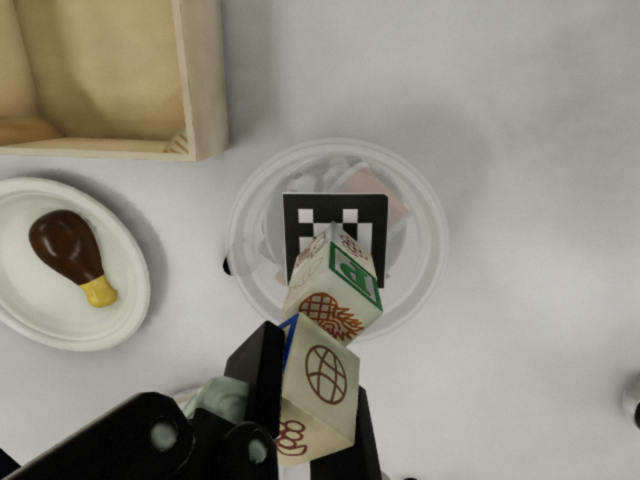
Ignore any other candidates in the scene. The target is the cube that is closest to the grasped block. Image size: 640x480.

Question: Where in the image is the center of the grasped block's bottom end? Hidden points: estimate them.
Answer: (302, 351)
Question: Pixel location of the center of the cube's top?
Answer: (331, 315)
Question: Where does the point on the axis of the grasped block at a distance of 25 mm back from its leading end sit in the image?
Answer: (287, 420)
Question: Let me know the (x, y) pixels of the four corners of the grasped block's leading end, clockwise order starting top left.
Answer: (245, 345), (300, 309), (361, 358), (304, 386)
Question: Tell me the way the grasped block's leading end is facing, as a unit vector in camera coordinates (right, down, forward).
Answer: [0.14, -0.56, 0.82]
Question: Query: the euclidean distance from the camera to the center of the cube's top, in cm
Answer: 14.1 cm
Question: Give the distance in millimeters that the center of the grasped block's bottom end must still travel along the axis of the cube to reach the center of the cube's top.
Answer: 17.0 mm
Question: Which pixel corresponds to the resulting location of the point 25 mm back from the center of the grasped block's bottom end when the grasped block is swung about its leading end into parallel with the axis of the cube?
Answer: (294, 408)
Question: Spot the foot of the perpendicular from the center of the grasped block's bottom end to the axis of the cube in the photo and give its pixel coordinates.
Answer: (330, 342)
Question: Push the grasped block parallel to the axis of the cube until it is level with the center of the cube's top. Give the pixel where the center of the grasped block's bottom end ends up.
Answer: (306, 323)
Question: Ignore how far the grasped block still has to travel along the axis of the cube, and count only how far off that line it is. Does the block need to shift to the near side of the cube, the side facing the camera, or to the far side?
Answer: near
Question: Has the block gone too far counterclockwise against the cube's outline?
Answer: No
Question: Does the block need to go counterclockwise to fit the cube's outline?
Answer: Yes
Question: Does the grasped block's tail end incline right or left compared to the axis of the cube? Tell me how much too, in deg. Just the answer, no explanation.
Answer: Left, 4°
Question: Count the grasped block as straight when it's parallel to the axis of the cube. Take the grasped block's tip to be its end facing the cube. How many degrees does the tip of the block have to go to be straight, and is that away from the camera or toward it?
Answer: 14°, away from the camera
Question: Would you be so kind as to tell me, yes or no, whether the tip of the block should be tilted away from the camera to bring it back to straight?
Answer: Yes
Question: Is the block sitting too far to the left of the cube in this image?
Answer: Yes
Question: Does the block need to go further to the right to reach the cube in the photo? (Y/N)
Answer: Y
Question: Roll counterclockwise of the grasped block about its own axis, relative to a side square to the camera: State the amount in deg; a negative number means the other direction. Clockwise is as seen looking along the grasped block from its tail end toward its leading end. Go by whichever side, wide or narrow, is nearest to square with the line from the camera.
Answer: -35
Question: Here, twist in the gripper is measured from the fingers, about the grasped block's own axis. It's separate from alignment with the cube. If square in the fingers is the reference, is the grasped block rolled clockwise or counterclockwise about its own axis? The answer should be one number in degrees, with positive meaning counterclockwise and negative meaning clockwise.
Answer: -3
